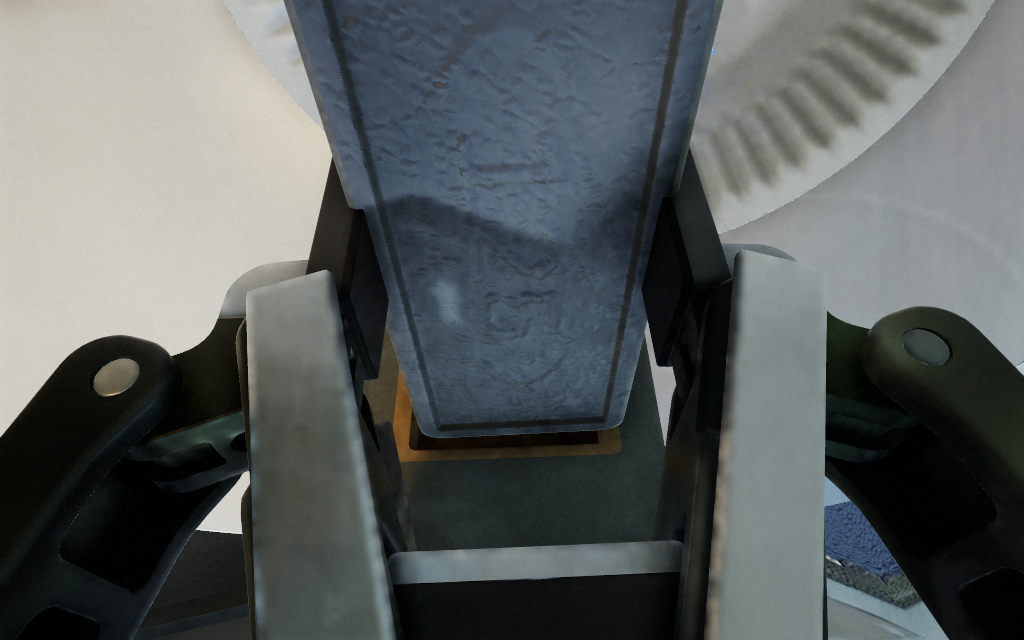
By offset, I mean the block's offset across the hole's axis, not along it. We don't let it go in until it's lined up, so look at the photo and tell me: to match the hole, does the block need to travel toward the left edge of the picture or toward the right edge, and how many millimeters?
Toward the left edge, 4.2 mm
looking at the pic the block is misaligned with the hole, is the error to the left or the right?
to the right
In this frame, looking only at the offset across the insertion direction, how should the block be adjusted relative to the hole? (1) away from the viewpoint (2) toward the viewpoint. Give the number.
1
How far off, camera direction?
1.9 mm too close to the camera.
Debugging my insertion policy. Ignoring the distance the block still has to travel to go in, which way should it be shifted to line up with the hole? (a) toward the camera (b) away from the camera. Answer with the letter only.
b
